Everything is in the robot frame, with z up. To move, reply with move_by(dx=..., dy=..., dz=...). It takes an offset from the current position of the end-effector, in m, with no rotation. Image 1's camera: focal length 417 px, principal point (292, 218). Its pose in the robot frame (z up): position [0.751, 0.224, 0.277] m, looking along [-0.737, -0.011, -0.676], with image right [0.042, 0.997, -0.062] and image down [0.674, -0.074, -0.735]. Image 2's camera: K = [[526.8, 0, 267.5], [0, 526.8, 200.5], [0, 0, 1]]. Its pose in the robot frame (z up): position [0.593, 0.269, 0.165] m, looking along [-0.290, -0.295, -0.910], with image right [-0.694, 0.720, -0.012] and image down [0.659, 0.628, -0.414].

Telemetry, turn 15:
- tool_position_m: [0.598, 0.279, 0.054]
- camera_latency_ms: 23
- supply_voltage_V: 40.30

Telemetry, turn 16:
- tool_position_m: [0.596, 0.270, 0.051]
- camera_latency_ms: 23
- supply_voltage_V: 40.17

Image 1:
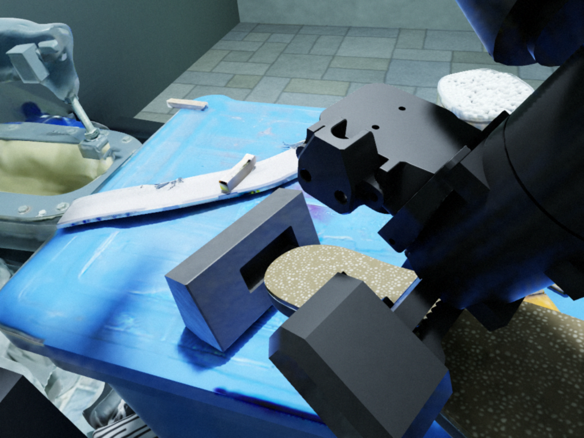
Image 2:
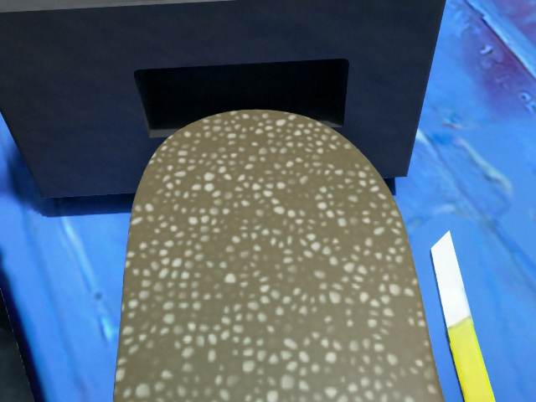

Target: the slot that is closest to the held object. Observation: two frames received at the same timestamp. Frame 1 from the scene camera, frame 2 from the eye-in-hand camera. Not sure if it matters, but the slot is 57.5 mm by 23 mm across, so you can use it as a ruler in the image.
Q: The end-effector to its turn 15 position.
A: move_by(dx=0.002, dy=0.009, dz=0.003)
